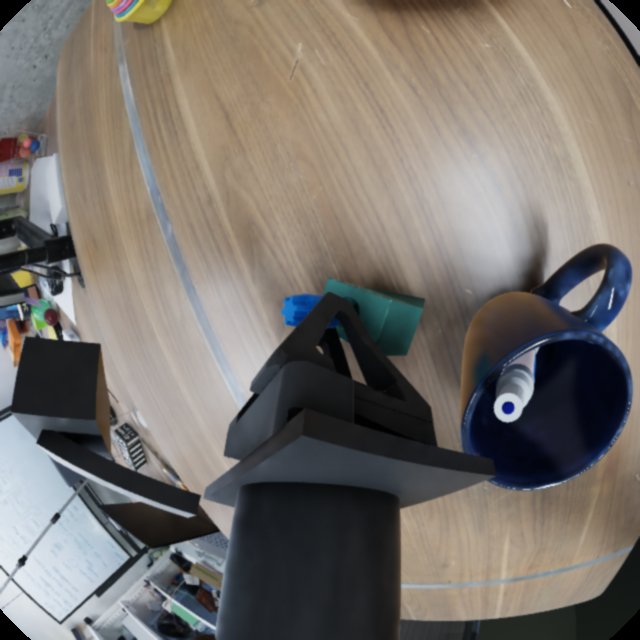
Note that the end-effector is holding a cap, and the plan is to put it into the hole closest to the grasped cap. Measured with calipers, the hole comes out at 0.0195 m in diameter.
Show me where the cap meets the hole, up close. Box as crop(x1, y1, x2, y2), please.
crop(260, 260, 380, 380)
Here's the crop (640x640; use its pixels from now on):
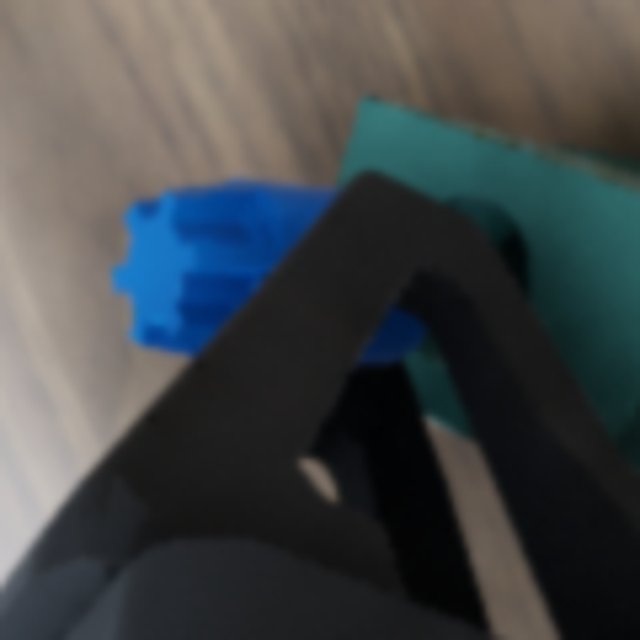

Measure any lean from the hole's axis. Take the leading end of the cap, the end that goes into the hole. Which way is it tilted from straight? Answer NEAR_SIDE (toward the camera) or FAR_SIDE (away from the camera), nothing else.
NEAR_SIDE

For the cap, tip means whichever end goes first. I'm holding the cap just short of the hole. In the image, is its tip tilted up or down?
Up

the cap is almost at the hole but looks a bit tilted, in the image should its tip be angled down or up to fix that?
its tip should be angled down.

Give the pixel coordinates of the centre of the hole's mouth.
(460, 282)

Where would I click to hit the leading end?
(385, 278)

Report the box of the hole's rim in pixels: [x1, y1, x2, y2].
[396, 195, 530, 369]

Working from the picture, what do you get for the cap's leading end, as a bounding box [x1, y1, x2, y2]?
[332, 193, 442, 363]

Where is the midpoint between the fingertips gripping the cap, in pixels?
(377, 270)

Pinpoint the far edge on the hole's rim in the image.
(397, 272)

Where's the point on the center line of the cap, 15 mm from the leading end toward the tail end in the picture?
(269, 273)

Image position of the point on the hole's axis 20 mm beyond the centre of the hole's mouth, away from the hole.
(331, 260)

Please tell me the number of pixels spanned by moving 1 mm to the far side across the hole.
6.8

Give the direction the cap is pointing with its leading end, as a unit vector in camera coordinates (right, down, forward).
[0.79, 0.02, 0.61]

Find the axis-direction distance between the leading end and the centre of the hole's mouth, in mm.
12.2

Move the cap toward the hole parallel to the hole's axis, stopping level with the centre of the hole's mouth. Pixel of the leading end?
(462, 290)
